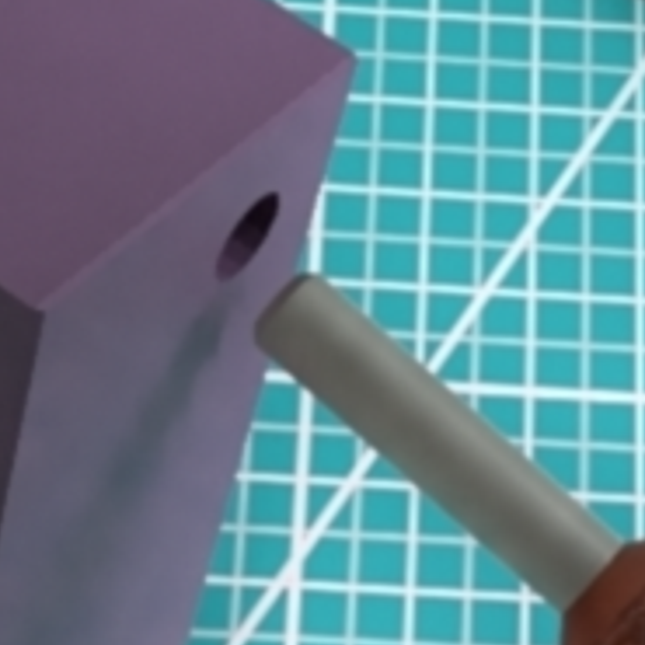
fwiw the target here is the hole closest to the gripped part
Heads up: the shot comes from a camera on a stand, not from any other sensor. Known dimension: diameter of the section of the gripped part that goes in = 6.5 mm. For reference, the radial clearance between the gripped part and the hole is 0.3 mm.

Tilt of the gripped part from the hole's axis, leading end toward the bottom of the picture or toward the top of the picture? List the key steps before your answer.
Leading end at x=277, y=300
20 mm back along its center line: x=497, y=495
If it were straight, that would be at x=516, y=461
The difference has a component of 39.1 px toward the bottom of the picture
At about 14.93 px/mm, that's 39.1 / 14.93 = 2.6 mm
Its back end leans asin(2.6 / 20) = 7° that way, so its leading end points toward the top of the picture
Answer: Up

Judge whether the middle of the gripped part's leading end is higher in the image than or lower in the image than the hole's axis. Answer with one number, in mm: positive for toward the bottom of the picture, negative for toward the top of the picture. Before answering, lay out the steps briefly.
Leading end at x=277, y=300, hole at x=247, y=237
Gap along the axis ≈ 3.5 mm
Pushed straight in, it lands at x=236, y=272
Its miss has a component of 36.0 px toward the bottom of the picture
Scale that way ≈ 14.74 px/mm
Offset = 36.0 / 14.74 = 2.4 mm
Answer: 2.4

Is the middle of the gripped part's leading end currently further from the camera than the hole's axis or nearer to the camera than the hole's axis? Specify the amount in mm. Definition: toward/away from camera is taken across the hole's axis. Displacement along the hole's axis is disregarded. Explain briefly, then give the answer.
Leading end at x=277, y=300, hole at x=247, y=237
Gap along the axis ≈ 3.5 mm
Pushed straight in, it lands at x=236, y=272
Its miss has a component of 10.1 px further from the camera
Scale that way ≈ 4.57 px/mm
Offset = 10.1 / 4.57 = 2.2 mm
Answer: Further, 2.2 mm

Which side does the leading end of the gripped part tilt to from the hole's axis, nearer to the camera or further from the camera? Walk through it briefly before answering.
If it were straight, the gripped part would be seen about 73° from end-on
It's seen about 83° from end-on
Its back end leans 83 - 73 = 10° further from the camera, so its leading end points nearer to the camera
Answer: Nearer

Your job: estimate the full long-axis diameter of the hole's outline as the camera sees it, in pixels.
106 px

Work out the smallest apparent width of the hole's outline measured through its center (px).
33 px

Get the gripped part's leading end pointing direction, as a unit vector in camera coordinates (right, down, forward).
[-0.75, -0.66, 0.05]
